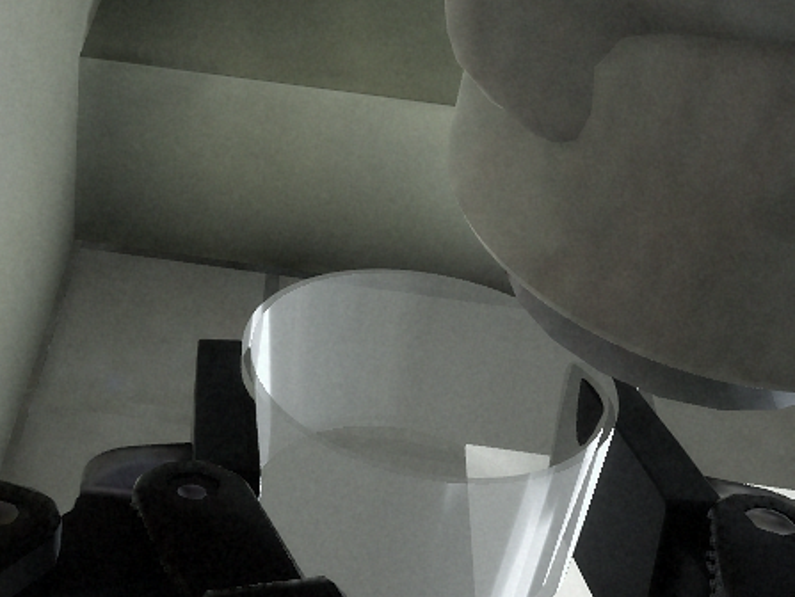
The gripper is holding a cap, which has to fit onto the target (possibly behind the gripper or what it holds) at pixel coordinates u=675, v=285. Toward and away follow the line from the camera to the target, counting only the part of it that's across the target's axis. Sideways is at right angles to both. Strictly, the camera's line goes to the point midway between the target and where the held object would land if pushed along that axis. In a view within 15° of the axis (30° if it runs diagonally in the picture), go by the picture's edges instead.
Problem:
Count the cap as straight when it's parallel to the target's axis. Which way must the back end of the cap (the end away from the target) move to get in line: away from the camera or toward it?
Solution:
Away from the camera

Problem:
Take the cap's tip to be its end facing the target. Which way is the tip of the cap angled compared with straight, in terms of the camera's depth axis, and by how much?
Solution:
Away from the camera, 9°

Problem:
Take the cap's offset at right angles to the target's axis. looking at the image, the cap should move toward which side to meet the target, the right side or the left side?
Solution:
the right side

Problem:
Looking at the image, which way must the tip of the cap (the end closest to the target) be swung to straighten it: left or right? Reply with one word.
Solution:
right

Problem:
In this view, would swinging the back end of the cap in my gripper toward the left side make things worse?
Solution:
No

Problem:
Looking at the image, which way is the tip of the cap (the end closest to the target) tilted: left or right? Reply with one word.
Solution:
left
